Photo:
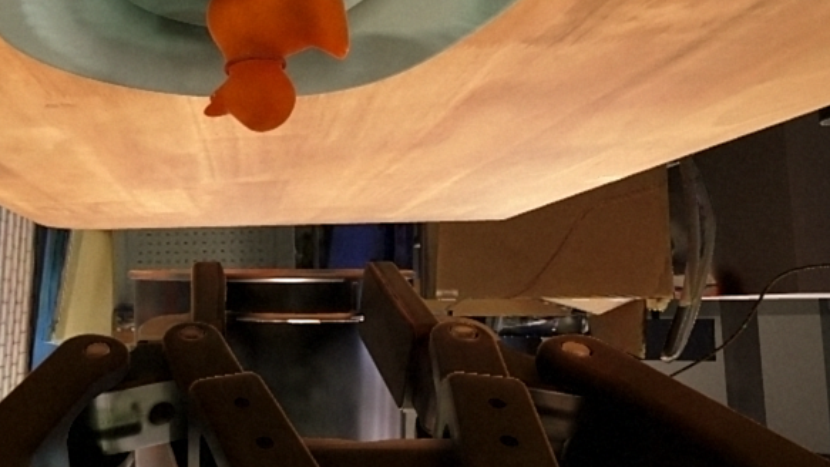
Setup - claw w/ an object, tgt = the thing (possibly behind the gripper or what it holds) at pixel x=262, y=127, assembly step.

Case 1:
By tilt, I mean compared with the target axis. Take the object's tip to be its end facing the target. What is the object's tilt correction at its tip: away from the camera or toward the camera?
The tip needs 5° away from the camera.

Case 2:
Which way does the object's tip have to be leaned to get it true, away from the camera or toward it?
Away
